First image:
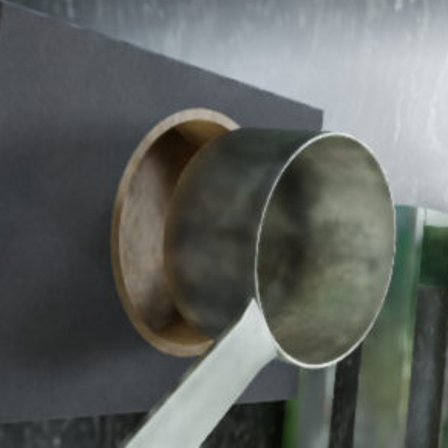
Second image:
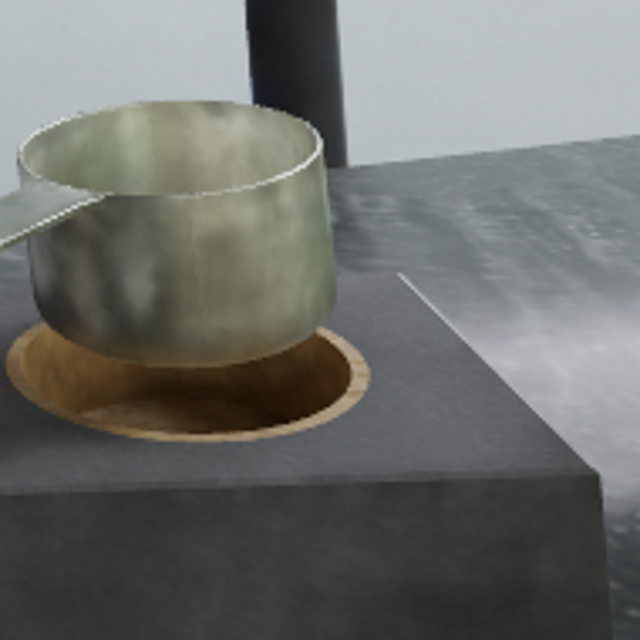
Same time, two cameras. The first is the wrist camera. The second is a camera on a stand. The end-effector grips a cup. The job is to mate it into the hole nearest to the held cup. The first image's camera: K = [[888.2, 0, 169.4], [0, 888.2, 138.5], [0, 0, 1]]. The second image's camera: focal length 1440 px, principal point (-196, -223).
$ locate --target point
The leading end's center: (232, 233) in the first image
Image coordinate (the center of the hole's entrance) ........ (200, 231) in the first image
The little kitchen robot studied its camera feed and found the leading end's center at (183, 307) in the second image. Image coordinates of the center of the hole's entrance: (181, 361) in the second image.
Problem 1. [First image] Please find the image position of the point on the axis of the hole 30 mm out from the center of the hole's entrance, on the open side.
(326, 243)
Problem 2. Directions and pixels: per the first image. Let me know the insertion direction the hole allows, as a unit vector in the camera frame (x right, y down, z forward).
[-0.73, 0.00, 0.68]
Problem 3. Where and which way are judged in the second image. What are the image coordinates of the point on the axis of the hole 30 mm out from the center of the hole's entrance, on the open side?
(167, 152)
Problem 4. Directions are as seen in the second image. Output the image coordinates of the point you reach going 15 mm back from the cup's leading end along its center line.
(172, 204)
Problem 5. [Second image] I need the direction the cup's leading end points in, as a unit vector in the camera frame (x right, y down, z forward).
[0.12, 0.99, 0.05]
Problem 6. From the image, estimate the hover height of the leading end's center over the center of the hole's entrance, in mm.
8
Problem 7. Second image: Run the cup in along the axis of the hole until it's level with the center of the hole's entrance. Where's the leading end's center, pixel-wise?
(187, 360)
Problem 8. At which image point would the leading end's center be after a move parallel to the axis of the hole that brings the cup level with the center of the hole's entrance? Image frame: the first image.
(203, 230)
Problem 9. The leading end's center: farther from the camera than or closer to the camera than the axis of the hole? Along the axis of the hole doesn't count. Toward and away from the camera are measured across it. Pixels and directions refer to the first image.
Farther
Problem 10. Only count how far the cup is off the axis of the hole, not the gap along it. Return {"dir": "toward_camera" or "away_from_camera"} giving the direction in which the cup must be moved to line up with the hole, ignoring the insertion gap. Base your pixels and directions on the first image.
{"dir": "toward_camera"}
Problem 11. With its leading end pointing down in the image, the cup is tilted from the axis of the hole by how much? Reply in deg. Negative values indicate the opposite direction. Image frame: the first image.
-3
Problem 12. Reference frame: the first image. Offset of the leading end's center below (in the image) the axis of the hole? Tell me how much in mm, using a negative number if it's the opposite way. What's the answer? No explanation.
0
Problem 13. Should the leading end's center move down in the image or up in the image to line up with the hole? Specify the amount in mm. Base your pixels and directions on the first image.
0 mm
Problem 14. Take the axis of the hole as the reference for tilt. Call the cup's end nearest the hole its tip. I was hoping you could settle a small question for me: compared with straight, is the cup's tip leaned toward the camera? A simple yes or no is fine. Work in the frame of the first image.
No
